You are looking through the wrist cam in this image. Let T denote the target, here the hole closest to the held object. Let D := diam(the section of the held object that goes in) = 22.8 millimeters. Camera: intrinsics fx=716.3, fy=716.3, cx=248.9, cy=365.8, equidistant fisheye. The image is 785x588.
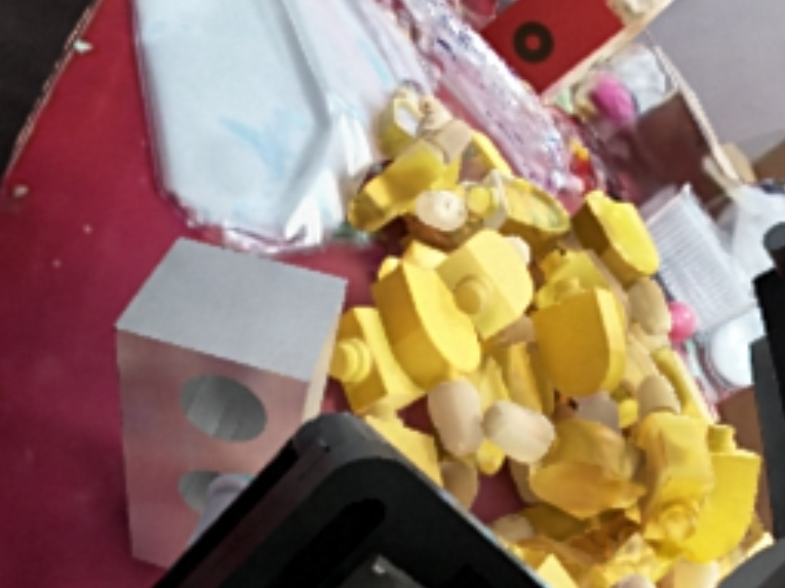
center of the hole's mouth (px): [215, 496]
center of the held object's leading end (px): [248, 497]
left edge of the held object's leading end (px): [211, 481]
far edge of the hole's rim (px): [207, 517]
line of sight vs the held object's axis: 54°
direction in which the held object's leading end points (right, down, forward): [0.31, -0.63, 0.71]
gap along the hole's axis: 1 mm
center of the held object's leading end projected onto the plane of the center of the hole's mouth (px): [250, 495]
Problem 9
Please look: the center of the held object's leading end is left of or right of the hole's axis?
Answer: right
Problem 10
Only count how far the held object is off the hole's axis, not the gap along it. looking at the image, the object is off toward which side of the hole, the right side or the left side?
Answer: the right side
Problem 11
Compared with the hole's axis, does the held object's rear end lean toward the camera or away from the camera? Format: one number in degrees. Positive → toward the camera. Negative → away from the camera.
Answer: 0
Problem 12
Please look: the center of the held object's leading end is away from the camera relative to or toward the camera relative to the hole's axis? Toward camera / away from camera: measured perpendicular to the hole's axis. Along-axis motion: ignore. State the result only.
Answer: toward
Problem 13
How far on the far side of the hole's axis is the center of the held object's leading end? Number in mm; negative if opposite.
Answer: -8
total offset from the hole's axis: 12 mm
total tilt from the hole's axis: 1°
